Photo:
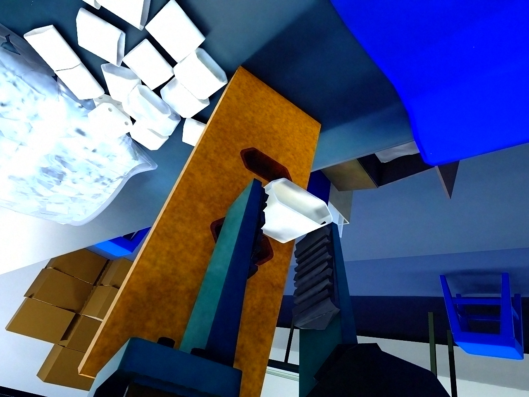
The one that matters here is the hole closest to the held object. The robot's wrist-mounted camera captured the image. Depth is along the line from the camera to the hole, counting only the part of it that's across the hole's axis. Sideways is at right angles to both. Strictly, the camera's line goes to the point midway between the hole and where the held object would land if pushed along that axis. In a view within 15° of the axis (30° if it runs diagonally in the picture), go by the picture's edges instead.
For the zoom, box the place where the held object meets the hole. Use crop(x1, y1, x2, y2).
crop(170, 180, 340, 350)
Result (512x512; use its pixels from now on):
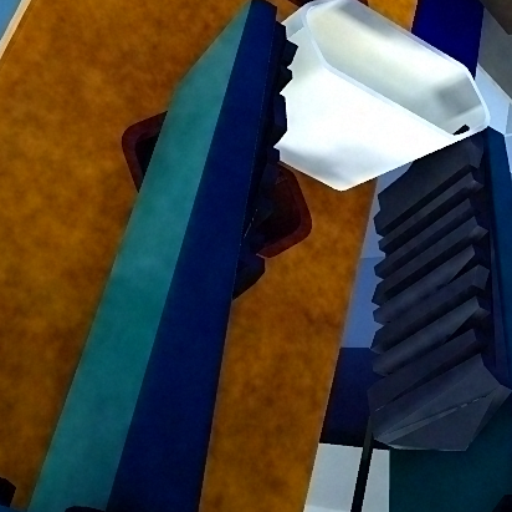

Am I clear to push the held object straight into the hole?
No. Shift the held object 2.5 mm down in the image. Then push it straight in.

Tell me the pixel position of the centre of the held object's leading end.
(292,130)

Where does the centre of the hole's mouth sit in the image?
(221,183)

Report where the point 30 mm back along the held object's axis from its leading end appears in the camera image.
(394,70)

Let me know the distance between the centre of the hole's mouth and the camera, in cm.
18.1 cm

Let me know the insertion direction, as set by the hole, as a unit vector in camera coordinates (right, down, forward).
[-0.51, 0.35, 0.78]

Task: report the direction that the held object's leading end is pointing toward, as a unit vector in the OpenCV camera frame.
[-0.50, 0.36, 0.78]

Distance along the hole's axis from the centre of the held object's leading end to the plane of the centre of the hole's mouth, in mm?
29.7 mm

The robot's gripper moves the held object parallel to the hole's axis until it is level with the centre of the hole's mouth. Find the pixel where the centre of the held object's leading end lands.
(216,172)
